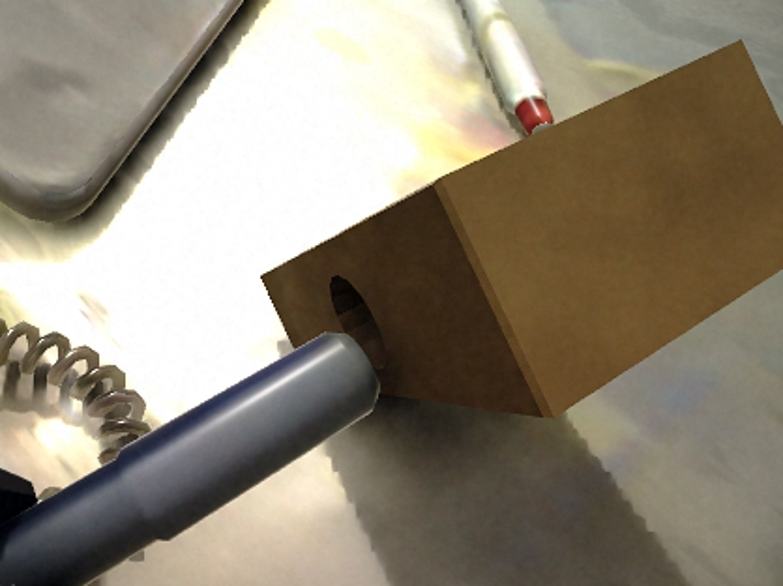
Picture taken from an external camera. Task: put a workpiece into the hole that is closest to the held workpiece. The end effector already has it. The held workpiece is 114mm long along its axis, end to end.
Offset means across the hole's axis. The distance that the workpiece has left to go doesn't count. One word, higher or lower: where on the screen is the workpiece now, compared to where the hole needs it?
lower
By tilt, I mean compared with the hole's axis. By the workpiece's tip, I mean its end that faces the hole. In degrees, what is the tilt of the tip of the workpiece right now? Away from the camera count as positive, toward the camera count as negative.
-3°
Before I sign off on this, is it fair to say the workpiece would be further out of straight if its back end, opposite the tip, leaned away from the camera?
Yes
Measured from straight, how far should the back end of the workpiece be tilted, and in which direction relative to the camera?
3°, toward the camera
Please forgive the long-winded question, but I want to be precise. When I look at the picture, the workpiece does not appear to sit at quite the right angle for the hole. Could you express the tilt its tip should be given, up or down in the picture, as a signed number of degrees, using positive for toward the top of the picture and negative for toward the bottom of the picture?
-2°
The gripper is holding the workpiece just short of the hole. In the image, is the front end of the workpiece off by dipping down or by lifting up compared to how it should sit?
up
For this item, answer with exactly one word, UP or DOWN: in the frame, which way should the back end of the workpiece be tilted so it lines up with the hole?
UP
